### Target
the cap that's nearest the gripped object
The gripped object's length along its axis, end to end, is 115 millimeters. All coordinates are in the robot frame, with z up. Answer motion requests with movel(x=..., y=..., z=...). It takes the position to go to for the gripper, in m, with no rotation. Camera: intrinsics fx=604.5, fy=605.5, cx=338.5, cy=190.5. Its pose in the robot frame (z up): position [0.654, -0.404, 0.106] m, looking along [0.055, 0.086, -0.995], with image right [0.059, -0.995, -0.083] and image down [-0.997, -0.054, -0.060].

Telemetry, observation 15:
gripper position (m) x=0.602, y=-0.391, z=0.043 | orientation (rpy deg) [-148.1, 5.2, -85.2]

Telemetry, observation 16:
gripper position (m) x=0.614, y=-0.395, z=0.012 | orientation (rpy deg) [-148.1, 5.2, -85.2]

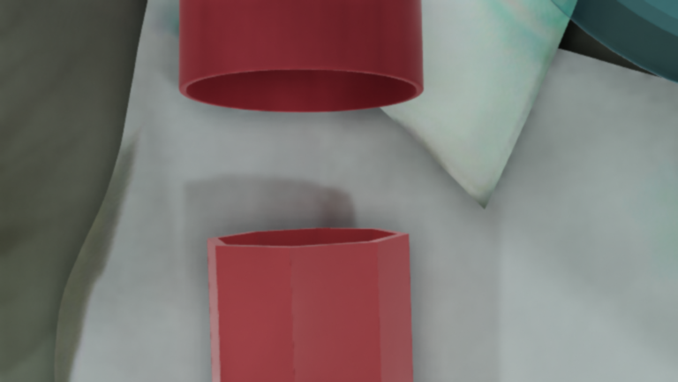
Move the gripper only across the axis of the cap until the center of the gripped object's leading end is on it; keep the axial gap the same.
movel(x=0.614, y=-0.395, z=0.012)
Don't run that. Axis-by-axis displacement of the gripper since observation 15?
x=0.012, y=-0.004, z=-0.031
